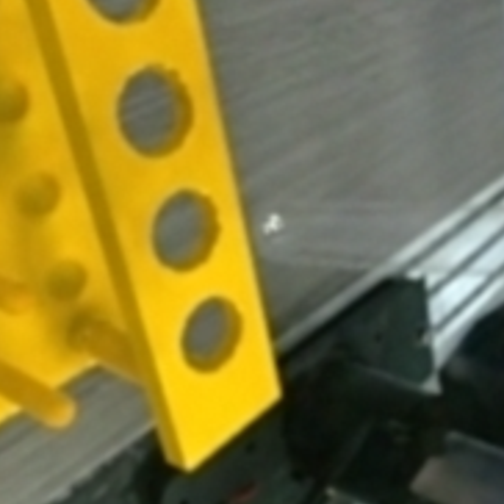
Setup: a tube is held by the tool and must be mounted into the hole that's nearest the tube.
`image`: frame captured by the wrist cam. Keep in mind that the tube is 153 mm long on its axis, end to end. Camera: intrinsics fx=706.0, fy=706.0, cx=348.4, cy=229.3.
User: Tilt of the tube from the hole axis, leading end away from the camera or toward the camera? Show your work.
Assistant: If it were straight, the tube would be seen about 45° from end-on
It's seen about 54° from end-on
Its rear end leans 54 - 45 = 9° away from the camera, so its leading end points toward the camera
Answer: Toward

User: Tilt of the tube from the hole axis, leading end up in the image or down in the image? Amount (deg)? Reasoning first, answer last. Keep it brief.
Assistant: Leading end at [258, 230]
50 mm back along its center line: [454, 239]
If it were straight, that would be at [434, 269]
The difference has a component of 35.0 px up in the image
At about 4.92 px/mm, that's 35.0 / 4.92 = 7.1 mm
Its rear end leans asin(7.1 / 50) = 8° that way, so its leading end points down in the image
Answer: 8 degrees down
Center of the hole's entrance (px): [187, 230]
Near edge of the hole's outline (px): [153, 223]
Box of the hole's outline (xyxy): [152, 189, 219, 271]
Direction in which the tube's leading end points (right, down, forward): [-0.88, -0.04, 0.48]
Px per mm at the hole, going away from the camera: 3.0
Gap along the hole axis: 24.4 mm
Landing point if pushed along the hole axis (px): [193, 216]
